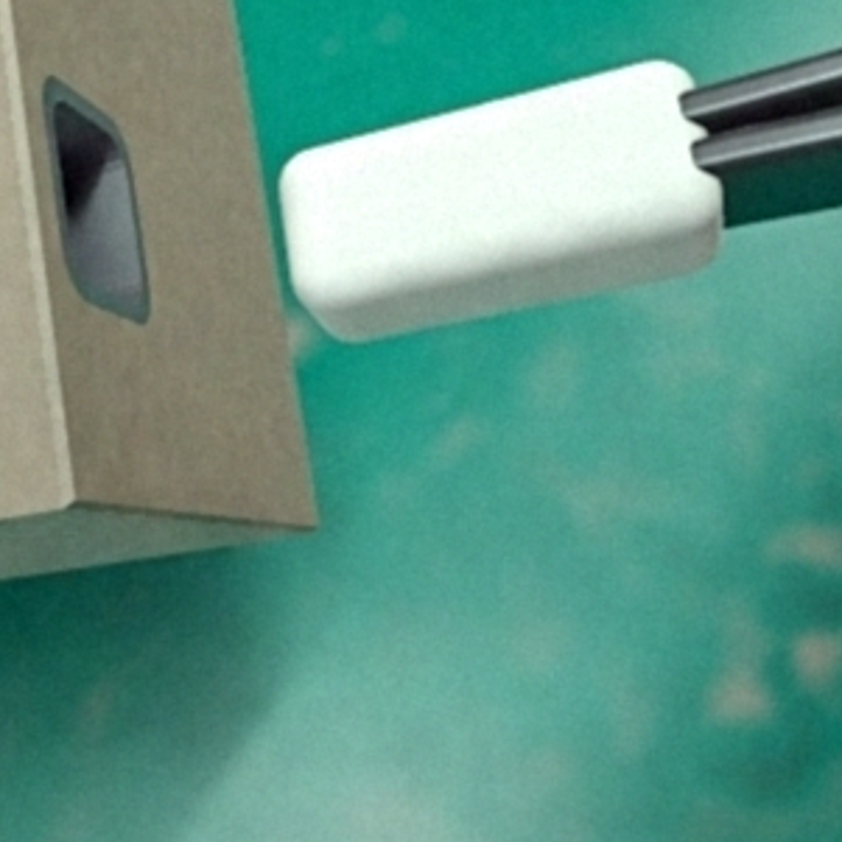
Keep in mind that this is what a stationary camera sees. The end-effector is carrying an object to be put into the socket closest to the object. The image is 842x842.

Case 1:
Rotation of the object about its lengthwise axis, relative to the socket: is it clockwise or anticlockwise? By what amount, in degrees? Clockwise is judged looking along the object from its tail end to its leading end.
Clockwise, 8°

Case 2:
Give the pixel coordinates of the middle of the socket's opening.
[99, 204]

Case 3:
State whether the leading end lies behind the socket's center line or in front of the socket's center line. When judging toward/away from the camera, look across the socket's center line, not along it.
In front

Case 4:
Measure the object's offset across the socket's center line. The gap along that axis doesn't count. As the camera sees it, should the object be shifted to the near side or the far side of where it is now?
the far side

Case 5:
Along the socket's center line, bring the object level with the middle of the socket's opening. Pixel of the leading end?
[98, 302]

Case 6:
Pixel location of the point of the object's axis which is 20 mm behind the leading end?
[734, 156]

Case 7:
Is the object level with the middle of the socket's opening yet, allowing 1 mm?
No

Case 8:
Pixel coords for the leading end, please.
[300, 255]

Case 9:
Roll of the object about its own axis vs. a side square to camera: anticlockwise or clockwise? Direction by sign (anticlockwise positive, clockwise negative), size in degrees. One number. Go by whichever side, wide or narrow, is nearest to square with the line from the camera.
-22

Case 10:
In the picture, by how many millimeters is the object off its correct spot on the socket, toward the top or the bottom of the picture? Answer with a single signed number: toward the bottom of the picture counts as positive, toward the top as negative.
+5.2 mm

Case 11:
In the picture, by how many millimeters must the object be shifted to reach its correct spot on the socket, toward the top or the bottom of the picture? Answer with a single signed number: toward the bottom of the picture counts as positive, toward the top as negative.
-5.2 mm

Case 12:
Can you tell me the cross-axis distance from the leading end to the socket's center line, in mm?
6.5 mm
